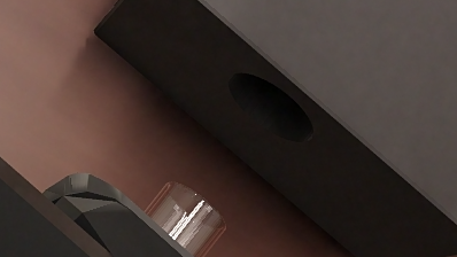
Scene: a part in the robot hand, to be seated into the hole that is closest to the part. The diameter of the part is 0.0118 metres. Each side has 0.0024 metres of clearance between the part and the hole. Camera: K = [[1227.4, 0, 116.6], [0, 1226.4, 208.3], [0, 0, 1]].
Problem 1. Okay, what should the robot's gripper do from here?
It's lined up and straight, so guide it straight in.
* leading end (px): [196, 206]
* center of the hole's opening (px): [270, 108]
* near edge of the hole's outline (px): [283, 91]
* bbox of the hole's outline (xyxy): [228, 72, 313, 142]
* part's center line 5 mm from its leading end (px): [177, 229]
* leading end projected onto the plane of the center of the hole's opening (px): [270, 108]
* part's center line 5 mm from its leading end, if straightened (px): [177, 230]
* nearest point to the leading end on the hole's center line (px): [195, 206]
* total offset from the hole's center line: 0.2 mm
